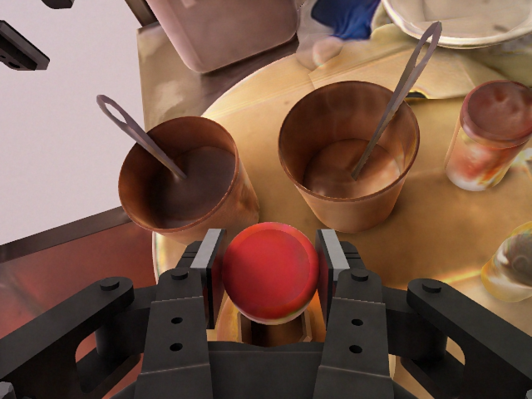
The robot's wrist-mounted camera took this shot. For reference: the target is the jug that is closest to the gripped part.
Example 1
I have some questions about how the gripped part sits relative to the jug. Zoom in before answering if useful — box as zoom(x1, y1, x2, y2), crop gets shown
zoom(60, 129, 330, 399)
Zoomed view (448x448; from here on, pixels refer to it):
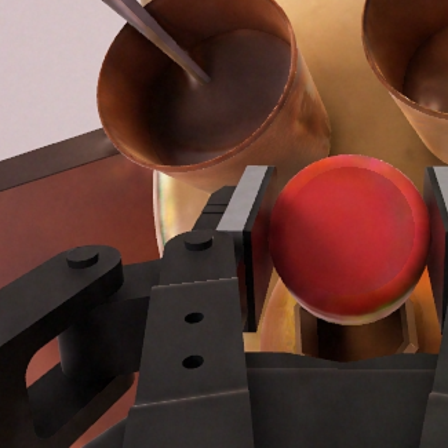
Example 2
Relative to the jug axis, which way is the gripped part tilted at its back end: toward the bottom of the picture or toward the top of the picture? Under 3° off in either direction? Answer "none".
none
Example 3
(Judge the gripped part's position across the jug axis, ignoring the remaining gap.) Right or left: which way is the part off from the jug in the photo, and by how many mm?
Right, 1.9 mm
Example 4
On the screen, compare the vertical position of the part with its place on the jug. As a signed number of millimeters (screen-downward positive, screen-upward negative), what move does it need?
+16.8 mm
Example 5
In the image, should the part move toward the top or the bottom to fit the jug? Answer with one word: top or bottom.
bottom
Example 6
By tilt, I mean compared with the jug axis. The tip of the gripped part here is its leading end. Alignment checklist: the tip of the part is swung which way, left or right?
left
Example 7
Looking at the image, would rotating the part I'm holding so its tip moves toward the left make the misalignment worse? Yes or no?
Yes
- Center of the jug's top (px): [350, 324]
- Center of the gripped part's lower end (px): [350, 249]
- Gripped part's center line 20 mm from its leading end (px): [350, 230]
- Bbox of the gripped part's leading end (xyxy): [277, 179, 423, 325]
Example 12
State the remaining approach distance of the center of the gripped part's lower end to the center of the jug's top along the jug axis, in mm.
Hard to tell from nearly end-on: roughly 0 to 17 mm. A side view would help.
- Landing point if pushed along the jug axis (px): [357, 255]
